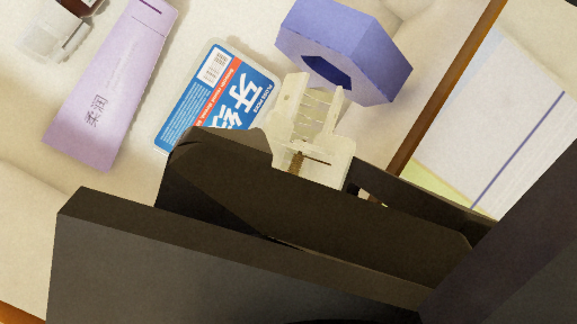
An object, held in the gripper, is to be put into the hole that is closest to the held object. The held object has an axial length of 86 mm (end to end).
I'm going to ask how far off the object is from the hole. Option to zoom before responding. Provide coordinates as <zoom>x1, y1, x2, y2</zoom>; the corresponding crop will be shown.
<zoom>210, 0, 440, 230</zoom>
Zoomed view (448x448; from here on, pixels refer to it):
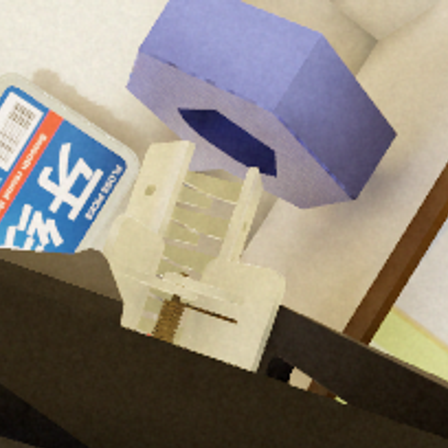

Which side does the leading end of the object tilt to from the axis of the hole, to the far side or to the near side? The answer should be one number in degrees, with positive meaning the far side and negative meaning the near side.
1

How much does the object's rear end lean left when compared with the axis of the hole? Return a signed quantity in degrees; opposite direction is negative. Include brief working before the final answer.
Leading end at (211, 162)
30 mm back along its center line: (173, 270)
If it were straight, that would be at (150, 259)
The difference has a component of 25.2 px right
At about 3.79 px/mm, that's 25.2 / 3.79 = 6.6 mm
Its rear end leans asin(6.6 / 30) = 13° that way, so its leading end points left
=> -13

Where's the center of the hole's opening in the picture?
(231, 140)

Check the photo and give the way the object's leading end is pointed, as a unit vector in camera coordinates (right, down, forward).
[0.33, -0.94, 0.00]

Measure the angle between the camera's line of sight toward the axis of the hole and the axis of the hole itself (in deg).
75

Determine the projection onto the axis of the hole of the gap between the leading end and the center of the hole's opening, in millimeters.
11.4

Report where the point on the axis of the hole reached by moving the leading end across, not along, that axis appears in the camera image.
(209, 174)

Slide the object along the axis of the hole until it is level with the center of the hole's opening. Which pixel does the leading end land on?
(234, 126)
